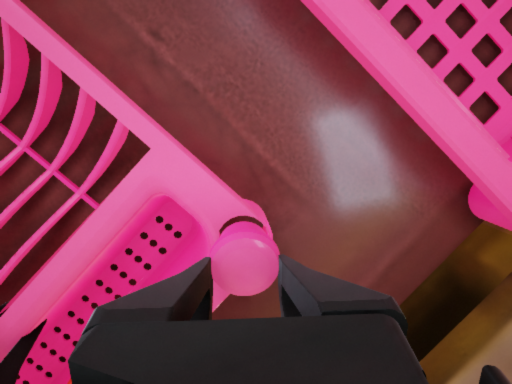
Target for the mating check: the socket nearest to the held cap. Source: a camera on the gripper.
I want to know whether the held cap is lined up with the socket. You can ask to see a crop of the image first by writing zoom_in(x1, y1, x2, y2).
zoom_in(180, 180, 290, 290)
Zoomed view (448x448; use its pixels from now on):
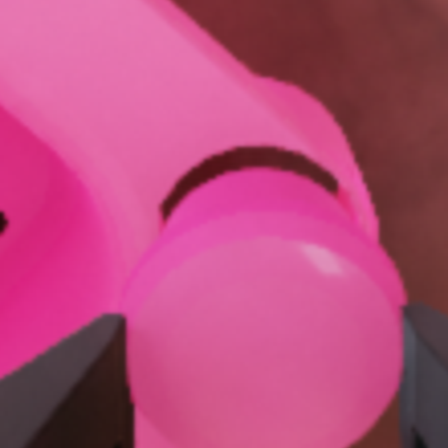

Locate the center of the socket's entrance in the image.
(256, 248)

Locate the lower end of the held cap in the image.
(258, 259)

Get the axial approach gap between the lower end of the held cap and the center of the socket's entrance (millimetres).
4.6

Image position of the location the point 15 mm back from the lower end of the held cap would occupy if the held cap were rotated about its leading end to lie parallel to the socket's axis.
(264, 302)

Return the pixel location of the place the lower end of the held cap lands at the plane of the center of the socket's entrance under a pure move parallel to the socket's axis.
(257, 247)

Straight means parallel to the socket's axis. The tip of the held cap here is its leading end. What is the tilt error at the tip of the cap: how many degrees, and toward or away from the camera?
12° toward the camera

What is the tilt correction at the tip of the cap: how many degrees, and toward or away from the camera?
12° away from the camera

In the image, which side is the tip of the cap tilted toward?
Right

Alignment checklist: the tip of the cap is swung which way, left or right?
right
